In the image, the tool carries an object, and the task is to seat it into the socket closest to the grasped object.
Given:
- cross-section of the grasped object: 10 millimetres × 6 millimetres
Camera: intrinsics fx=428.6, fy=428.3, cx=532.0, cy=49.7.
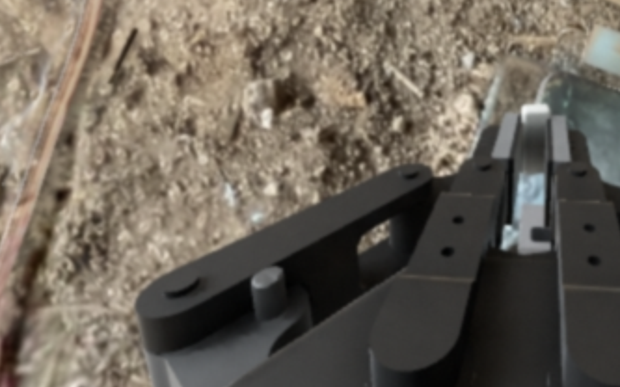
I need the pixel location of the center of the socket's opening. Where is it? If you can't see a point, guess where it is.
(545, 234)
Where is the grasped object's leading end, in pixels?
(533, 170)
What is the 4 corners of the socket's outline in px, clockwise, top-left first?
(531, 227), (559, 228), (559, 242), (531, 241)
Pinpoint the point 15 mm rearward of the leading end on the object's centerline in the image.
(534, 137)
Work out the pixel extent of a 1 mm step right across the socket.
2.6
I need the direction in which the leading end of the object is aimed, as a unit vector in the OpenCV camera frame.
[-0.03, 0.92, 0.39]
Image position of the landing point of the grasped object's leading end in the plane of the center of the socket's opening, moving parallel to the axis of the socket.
(531, 222)
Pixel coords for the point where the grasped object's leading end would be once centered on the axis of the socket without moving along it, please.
(549, 182)
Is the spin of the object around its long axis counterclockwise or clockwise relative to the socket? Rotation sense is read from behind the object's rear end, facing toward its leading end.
counterclockwise
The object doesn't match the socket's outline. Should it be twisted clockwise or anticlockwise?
clockwise
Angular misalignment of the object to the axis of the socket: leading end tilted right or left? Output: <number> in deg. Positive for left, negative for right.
0
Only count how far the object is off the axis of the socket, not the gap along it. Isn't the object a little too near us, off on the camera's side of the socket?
No
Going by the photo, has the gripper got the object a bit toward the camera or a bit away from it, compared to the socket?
A bit away from the camera, 5.9 mm.
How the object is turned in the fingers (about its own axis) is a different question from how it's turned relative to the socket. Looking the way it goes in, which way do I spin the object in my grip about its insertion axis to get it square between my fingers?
Clockwise
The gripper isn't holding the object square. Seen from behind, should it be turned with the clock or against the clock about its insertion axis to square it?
It should be turned with the clock.
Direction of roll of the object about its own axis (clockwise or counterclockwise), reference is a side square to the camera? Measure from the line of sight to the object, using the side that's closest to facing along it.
counterclockwise
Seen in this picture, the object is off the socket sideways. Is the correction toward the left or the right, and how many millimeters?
Toward the right, 6.0 mm
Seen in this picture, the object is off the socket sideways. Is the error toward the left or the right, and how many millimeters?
Toward the left, 6.0 mm
